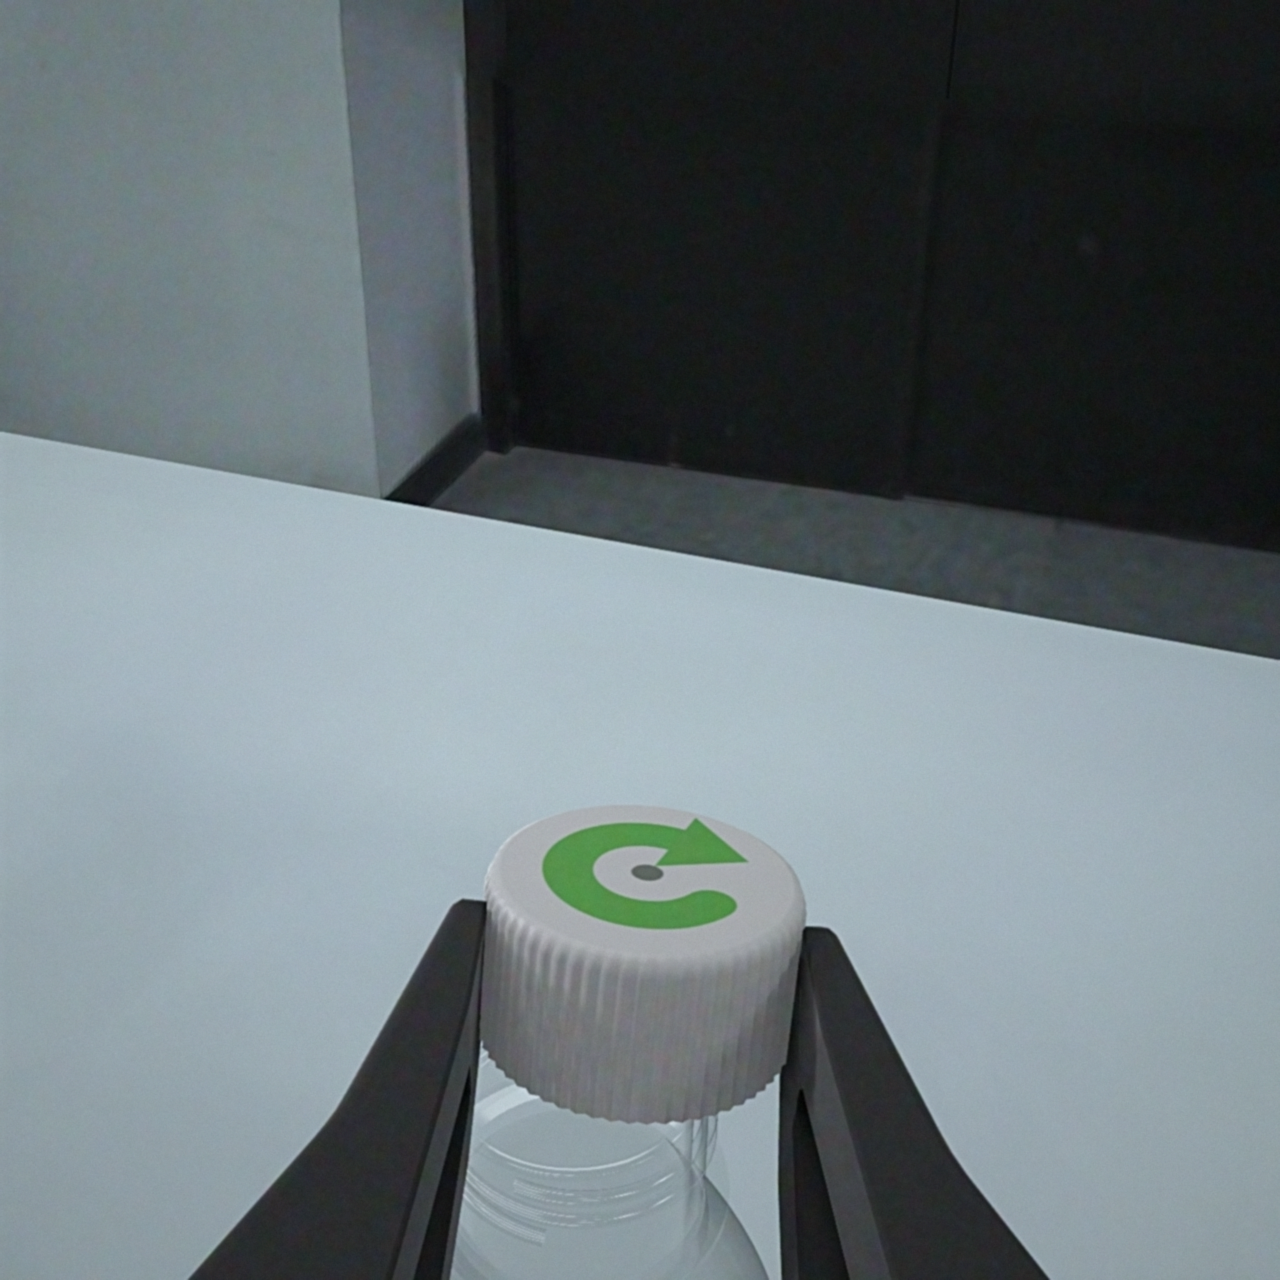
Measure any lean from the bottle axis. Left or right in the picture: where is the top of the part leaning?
Right
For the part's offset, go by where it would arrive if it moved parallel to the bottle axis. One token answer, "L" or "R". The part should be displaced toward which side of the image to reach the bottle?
L
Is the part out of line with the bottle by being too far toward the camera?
No
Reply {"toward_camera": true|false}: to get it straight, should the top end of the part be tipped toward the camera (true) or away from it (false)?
{"toward_camera": true}
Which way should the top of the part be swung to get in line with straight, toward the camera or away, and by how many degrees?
Toward the camera, 9°
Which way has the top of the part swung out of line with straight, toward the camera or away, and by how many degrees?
Away from the camera, 9°
